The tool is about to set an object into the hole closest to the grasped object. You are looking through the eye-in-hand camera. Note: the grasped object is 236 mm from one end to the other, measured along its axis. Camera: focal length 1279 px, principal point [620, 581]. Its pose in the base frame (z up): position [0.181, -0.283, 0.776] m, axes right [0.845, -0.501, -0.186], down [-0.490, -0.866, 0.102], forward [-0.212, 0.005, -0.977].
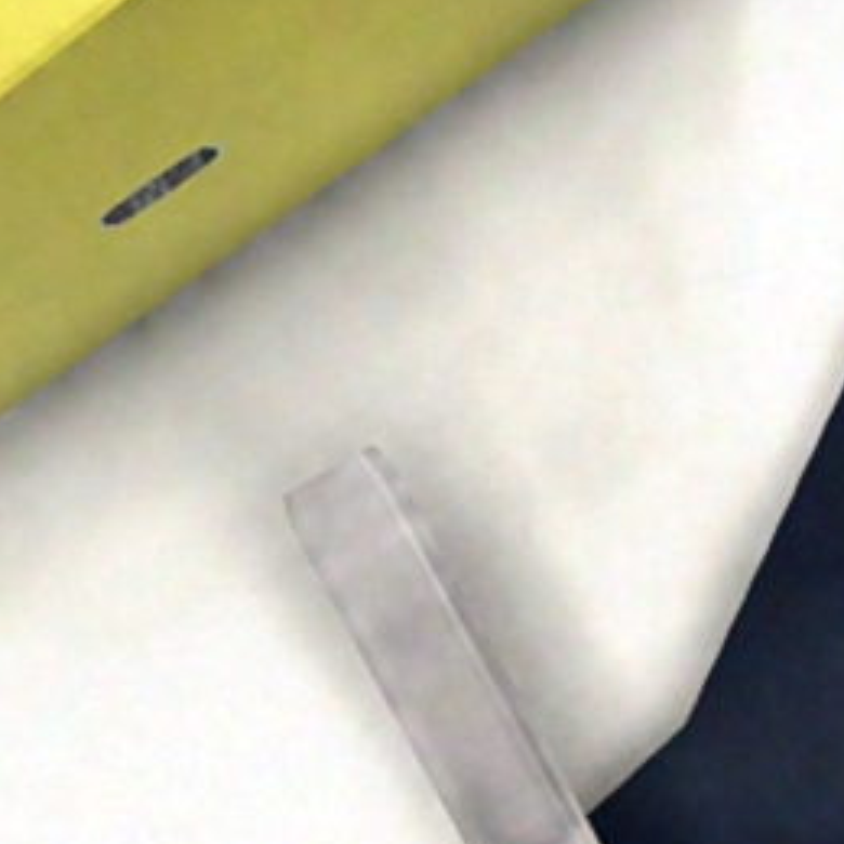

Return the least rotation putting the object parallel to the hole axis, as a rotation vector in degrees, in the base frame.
[-2, 0, 2]

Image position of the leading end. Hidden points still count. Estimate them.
[328, 471]

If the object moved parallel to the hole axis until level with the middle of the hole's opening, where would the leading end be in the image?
[155, 172]

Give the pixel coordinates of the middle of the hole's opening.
[159, 187]

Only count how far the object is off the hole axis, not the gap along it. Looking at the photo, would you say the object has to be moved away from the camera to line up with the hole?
Yes

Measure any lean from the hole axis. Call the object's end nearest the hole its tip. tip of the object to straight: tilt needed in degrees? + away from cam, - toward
+3°

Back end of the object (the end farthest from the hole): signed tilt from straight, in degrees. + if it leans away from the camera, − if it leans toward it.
3°

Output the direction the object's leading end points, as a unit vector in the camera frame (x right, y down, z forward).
[-0.47, -0.88, -0.04]

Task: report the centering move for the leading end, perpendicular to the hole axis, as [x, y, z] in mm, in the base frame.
[-1.4, 0.0, -2.8]

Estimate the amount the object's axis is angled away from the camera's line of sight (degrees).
82

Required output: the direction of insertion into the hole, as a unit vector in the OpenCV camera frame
[-0.50, -0.87, 0.01]

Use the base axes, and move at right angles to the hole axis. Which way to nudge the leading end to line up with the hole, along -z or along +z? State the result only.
-z

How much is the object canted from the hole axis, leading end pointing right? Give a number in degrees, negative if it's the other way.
1
